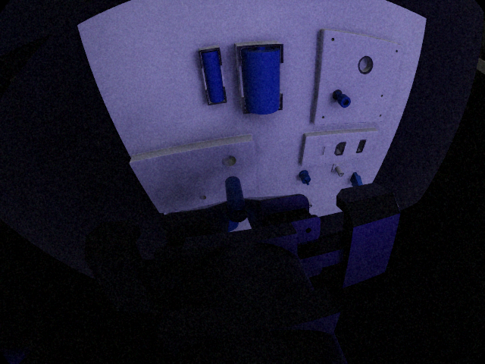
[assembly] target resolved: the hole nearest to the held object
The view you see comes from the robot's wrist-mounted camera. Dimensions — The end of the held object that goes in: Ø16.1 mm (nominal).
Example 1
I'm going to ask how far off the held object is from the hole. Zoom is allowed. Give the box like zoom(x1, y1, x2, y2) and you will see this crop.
zoom(170, 130, 290, 250)
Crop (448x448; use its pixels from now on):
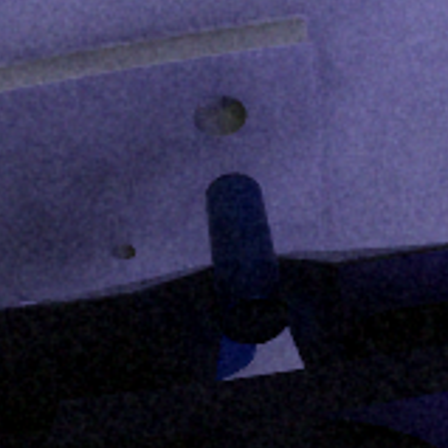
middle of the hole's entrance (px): x=220, y=117
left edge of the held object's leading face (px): x=204, y=200
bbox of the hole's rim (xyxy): [193, 96, 246, 137]
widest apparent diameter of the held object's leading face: 58 px
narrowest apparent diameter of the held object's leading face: 46 px
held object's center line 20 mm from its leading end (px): x=240, y=241
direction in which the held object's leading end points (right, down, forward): [-0.13, -0.58, 0.80]
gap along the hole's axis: 36 mm
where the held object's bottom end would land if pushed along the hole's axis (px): x=221, y=111
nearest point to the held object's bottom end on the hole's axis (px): x=231, y=201
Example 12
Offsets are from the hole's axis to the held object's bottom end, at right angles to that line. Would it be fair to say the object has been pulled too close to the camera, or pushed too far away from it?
pulled
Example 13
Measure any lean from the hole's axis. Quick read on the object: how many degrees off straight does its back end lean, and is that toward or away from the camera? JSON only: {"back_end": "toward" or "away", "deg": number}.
{"back_end": "toward", "deg": 11}
